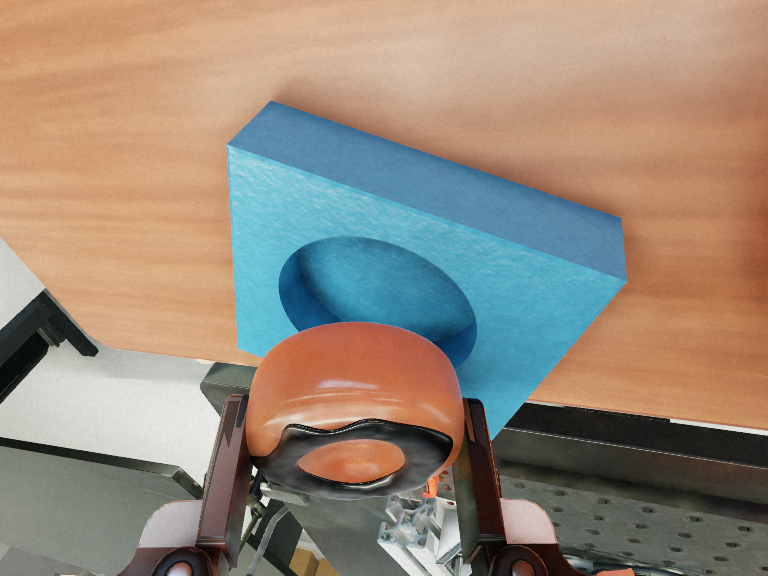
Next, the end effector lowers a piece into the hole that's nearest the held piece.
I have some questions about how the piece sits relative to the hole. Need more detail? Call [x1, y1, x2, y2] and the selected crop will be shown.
[240, 236, 580, 576]
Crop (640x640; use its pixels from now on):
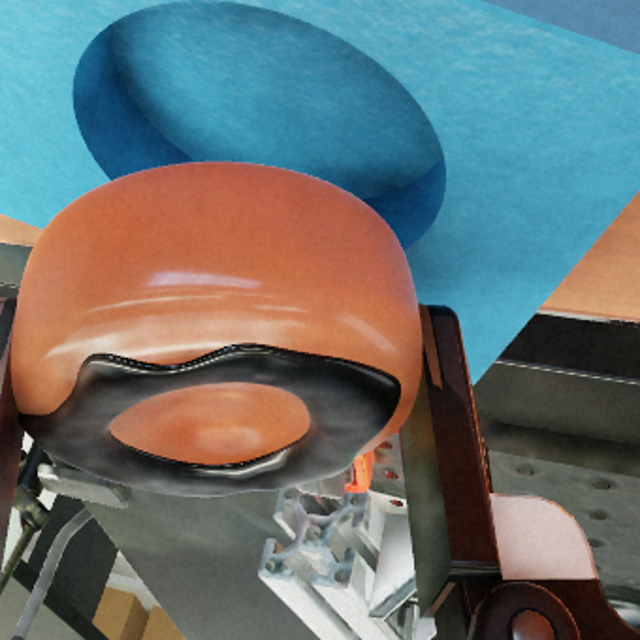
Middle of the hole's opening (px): (252, 153)
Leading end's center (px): (219, 273)
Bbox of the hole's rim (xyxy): [72, 0, 445, 271]
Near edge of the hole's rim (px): (302, 19)
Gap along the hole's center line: 14.4 mm
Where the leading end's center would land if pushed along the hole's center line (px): (246, 204)
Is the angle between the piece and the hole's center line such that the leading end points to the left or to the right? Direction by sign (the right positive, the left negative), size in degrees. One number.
-17.1
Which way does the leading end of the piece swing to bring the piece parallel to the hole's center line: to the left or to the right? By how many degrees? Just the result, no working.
Right, 17.1 degrees
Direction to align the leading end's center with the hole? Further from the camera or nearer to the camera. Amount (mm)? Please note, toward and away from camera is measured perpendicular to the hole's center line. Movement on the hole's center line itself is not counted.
Nearer, 13.4 mm
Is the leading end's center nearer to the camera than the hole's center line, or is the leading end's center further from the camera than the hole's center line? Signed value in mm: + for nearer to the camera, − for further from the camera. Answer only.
-13.4
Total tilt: 17.6 degrees
